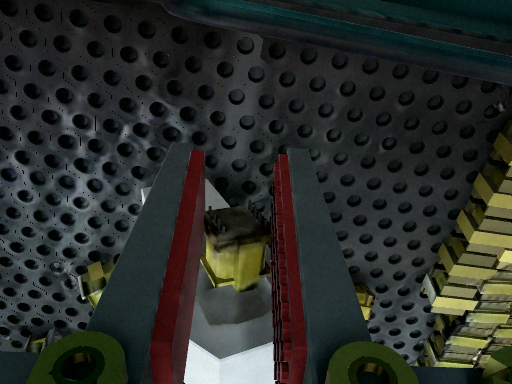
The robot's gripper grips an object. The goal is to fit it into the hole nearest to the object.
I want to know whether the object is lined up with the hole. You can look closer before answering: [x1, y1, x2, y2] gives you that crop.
[80, 104, 360, 384]
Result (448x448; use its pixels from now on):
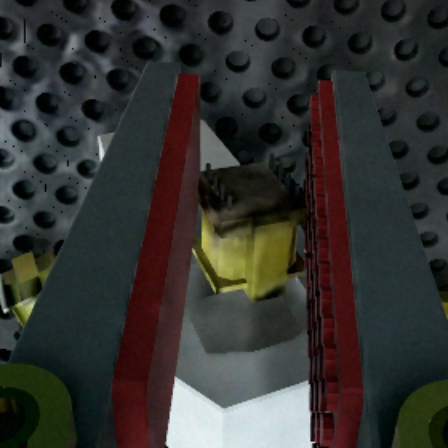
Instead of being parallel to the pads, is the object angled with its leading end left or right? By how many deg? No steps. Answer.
0°
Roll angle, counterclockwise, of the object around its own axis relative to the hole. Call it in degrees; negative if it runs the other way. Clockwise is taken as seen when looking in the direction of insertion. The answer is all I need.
-2
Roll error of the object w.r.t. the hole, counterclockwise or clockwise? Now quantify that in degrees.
2° clockwise
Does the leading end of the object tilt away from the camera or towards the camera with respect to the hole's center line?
Towards
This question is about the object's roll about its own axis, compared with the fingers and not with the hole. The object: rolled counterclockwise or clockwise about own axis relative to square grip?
Counterclockwise
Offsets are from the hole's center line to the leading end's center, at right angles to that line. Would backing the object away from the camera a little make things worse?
No
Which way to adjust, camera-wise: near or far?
Far.
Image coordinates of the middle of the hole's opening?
[245, 297]
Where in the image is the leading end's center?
[247, 266]
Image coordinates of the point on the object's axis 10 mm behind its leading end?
[250, 211]
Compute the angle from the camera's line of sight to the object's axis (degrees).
55
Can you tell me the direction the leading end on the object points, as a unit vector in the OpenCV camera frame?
[-0.06, 0.89, 0.45]
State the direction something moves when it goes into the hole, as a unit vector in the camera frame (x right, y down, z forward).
[-0.05, 0.82, 0.57]
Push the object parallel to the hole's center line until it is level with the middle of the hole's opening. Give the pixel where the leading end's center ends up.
[245, 320]
